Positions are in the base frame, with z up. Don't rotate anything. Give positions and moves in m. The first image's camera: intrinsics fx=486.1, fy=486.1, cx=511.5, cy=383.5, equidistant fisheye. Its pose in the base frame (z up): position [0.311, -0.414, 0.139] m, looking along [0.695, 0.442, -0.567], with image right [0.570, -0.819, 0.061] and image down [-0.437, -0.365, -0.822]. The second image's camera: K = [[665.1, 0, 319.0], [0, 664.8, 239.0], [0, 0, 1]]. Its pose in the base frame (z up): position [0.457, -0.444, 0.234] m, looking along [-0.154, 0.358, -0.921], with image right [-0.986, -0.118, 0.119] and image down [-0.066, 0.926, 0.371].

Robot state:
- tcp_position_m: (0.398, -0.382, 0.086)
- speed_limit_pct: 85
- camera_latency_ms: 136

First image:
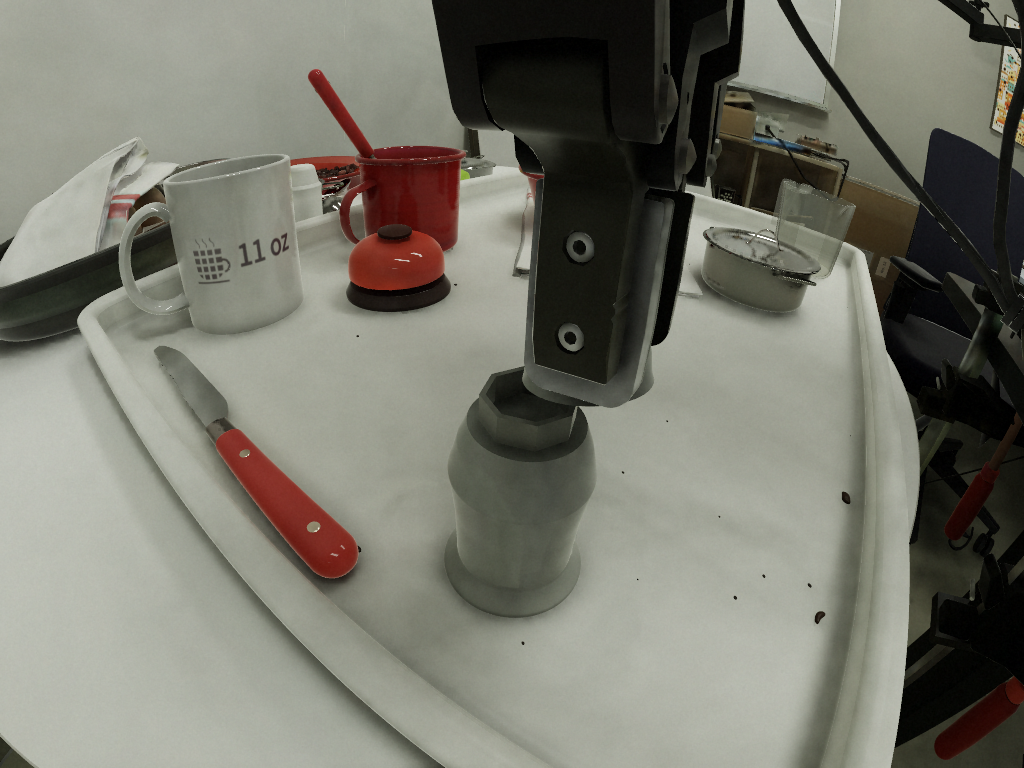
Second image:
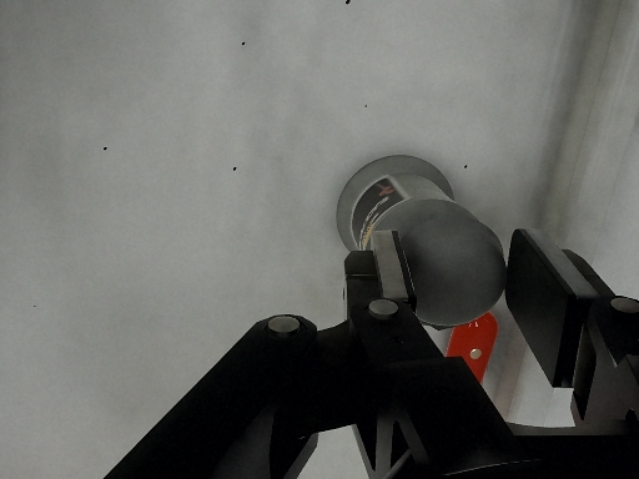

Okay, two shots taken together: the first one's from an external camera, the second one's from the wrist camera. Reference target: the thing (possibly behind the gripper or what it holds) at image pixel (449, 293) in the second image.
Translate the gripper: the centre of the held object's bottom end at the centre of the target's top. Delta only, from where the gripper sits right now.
(-0.005, 0.012, -0.007)
